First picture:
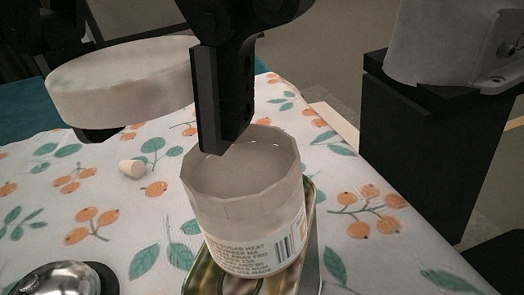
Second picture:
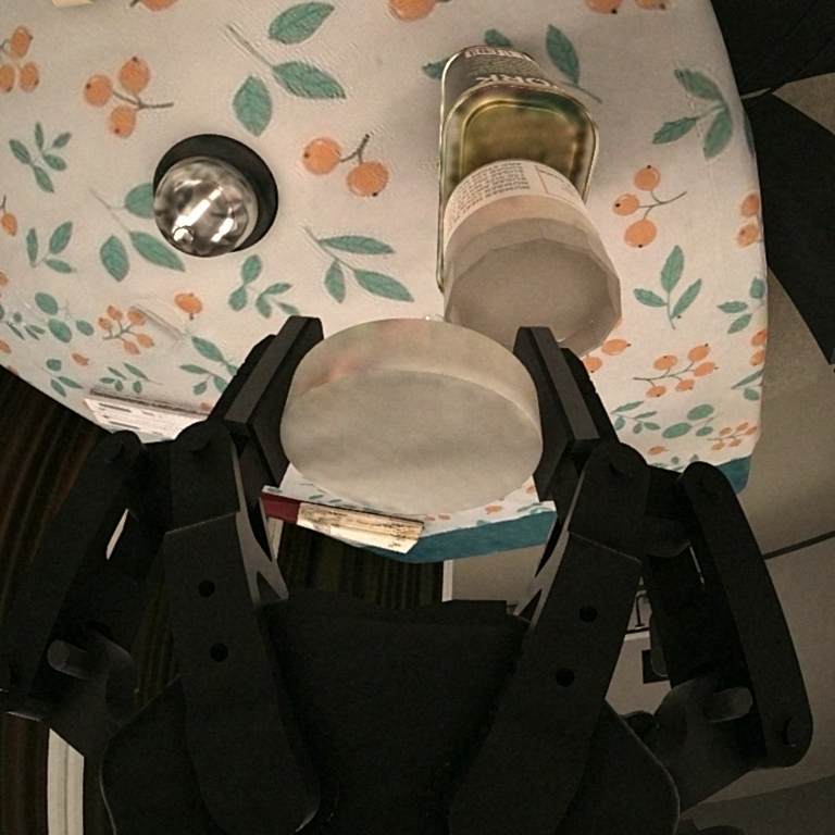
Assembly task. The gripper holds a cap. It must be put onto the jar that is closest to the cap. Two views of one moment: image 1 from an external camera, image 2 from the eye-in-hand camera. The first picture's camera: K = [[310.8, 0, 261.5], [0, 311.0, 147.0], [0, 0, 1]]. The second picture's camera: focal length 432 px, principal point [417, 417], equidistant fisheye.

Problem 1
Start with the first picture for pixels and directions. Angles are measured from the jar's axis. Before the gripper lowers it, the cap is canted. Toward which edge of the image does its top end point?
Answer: Right

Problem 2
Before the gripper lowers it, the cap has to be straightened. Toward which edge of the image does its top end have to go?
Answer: Left

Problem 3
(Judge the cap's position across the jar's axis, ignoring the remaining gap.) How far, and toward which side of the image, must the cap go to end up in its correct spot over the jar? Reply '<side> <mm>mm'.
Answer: right 26.6mm

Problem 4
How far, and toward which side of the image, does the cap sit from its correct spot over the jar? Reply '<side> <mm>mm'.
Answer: left 26.6mm

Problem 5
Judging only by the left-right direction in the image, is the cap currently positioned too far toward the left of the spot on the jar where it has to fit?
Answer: Yes

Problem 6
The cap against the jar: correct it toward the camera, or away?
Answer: toward the camera

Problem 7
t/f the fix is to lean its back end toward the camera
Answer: true
